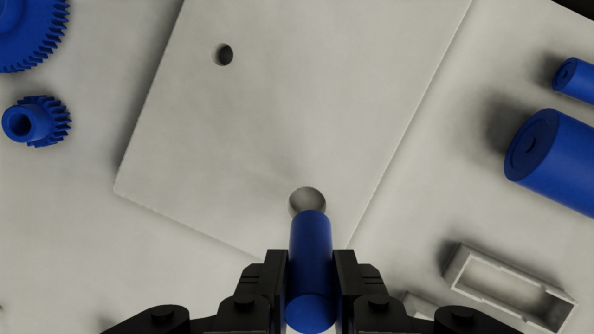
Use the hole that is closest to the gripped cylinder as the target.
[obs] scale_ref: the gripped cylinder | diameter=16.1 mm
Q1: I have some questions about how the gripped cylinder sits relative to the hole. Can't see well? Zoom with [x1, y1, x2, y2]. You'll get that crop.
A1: [190, 114, 410, 334]
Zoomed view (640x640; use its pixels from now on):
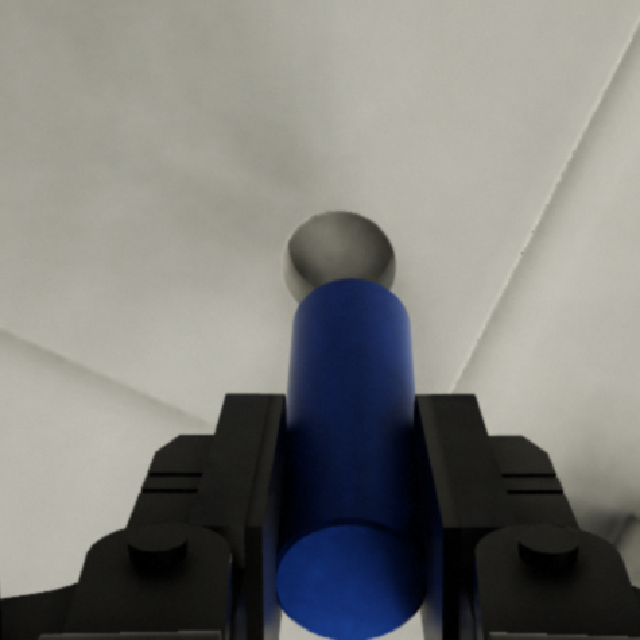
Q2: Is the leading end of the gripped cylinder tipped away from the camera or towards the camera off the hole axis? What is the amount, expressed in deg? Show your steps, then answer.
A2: If it were straight, the gripped cylinder would be seen about 18° from end-on
It's seen about 32° from end-on
Its rear end leans 32 - 18 = 14° away from the camera, so its leading end points towards the camera
=> Towards, 14 degrees
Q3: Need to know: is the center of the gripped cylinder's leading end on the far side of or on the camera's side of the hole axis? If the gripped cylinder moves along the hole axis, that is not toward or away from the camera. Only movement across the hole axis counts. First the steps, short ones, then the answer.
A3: Leading end at (351, 328), hole at (338, 265)
Gap along the axis ≈ 19.4 mm
Pushed straight in, it lands at (353, 288)
Its miss has a component of 21.0 px away from the camera
Scale that way ≈ 6.46 px/mm
Offset = 21.0 / 6.46 = 3.3 mm
=> Far side
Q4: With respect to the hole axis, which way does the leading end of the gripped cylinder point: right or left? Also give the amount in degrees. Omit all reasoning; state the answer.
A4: Left, 1 degree
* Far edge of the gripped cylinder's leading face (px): (347, 378)
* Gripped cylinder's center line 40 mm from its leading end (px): (350, 524)
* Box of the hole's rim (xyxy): [282, 210, 395, 319]
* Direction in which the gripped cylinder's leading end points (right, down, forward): [0.03, -0.41, 0.91]
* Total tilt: 14 degrees
